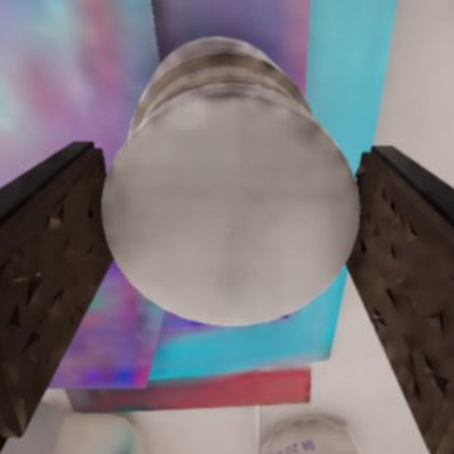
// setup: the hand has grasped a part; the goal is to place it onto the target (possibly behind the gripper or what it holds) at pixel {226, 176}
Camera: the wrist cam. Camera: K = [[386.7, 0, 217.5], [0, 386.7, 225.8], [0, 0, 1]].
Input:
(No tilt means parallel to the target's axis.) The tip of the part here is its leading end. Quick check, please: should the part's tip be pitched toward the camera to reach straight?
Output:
Yes
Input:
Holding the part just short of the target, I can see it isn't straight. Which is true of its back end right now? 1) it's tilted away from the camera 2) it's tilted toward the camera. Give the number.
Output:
2
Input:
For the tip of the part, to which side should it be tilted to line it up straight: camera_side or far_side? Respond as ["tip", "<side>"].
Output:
["tip", "camera_side"]
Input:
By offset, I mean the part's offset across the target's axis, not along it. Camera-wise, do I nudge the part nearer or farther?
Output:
nearer
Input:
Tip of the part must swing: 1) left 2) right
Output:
1
